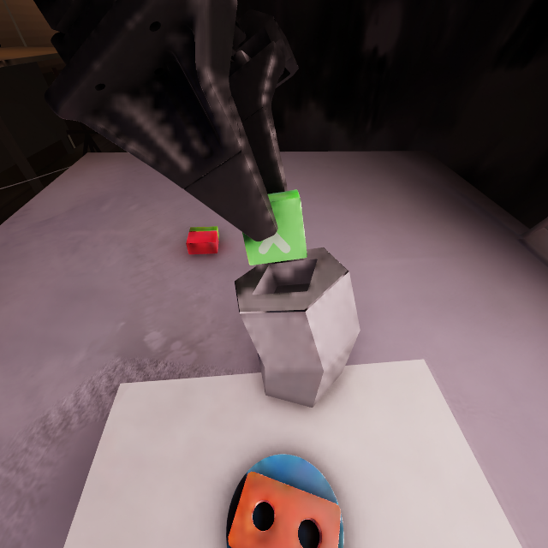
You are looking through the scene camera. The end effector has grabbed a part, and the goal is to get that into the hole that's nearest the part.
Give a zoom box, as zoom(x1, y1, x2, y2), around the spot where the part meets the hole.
zoom(180, 180, 360, 360)
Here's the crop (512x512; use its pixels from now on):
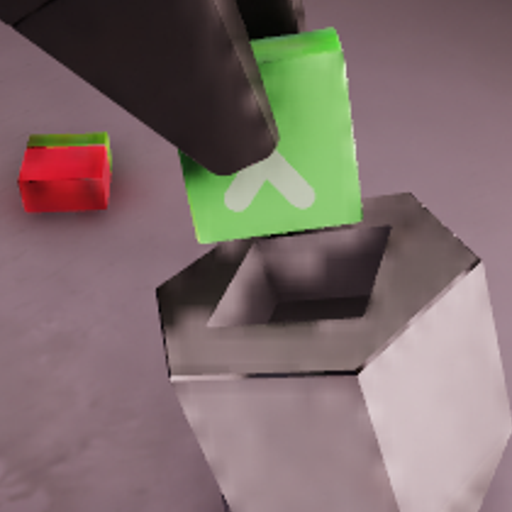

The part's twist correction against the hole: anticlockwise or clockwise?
The twist correction is clockwise.

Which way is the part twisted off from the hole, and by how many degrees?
Counterclockwise, 17°

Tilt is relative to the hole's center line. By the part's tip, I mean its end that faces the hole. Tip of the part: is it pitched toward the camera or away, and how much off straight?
Toward, 5°

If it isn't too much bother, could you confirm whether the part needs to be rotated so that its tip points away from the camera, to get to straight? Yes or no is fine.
Yes

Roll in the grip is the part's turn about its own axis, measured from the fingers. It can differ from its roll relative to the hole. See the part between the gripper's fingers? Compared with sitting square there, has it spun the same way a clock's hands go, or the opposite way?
It has spun the opposite way to a clock's hands, by 13°.

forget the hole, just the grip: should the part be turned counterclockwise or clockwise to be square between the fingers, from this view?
clockwise

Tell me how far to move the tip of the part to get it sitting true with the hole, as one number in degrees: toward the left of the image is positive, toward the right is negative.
-8°
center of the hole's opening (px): (302, 274)
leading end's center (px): (281, 205)
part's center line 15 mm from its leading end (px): (268, 123)
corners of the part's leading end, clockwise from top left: (215, 191), (353, 172), (363, 223), (197, 245)
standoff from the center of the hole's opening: 14.9 mm
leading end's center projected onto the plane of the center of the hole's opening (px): (304, 275)
